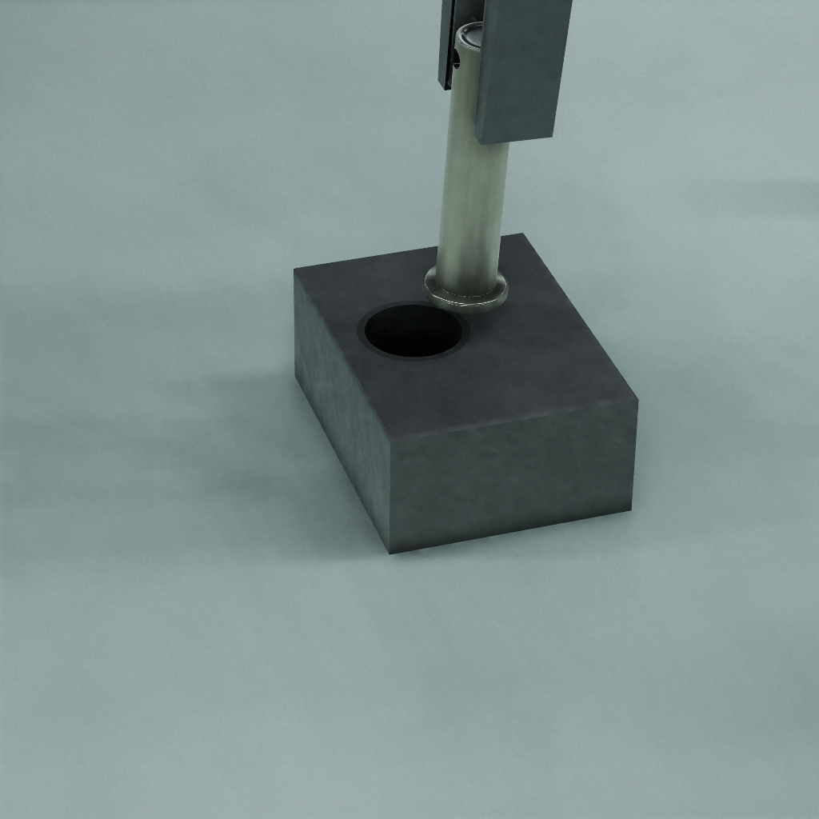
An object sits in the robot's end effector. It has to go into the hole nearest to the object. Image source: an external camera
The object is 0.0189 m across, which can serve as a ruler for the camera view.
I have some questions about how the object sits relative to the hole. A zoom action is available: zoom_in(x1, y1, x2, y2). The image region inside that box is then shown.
zoom_in(290, 20, 660, 390)
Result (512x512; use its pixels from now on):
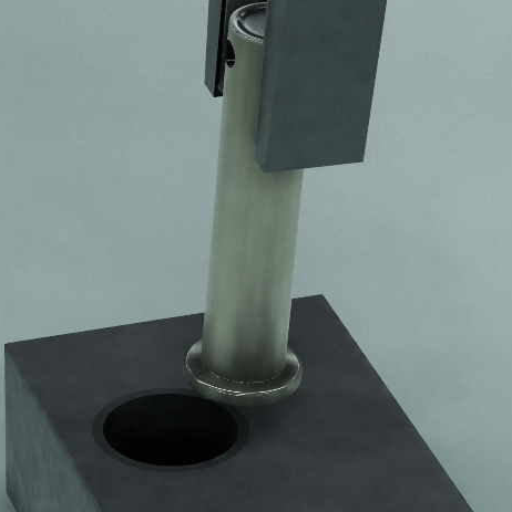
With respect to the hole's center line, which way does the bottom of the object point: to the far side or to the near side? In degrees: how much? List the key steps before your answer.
Bottom at (241, 375)
30 mm back along its center line: (256, 213)
If it were straight, that would be at (246, 210)
The difference has a component of 1.9 px to the near side
At about 3.17 px/mm, that's 1.9 / 3.17 = 0.6 mm
Its top leans asin(0.6 / 30) = 1° that way, so its bottom points to the far side
So: 1° to the far side
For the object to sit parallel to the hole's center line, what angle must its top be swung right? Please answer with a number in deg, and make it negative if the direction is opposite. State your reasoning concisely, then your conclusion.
Bottom at (241, 375)
30 mm back along its center line: (256, 213)
If it were straight, that would be at (246, 210)
The difference has a component of 10.3 px right
At about 6.47 px/mm, that's 10.3 / 6.47 = 1.6 mm
Its top leans asin(1.6 / 30) = 3° that way, so its bottom points left
So: -3
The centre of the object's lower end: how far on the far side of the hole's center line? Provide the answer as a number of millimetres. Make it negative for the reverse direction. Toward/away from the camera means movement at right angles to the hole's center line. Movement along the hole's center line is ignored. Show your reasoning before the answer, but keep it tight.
Bottom at (241, 375), hole at (170, 429)
Gap along the axis ≈ 8.3 mm
Pushed straight in, it lands at (240, 419)
Its miss has a component of 11.3 px to the far side
Scale that way ≈ 3.34 px/mm
Offset = 11.3 / 3.34 = 3.4 mm
So: 3.4
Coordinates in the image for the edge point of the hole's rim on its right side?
(238, 430)
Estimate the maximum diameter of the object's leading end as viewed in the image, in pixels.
119
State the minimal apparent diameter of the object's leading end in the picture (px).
64
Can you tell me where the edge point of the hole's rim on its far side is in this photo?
(171, 393)
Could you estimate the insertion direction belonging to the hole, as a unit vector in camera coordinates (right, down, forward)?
[-0.01, 0.83, 0.56]
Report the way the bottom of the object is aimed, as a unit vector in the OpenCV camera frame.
[-0.06, 0.82, 0.57]
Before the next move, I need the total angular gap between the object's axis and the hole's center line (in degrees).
3
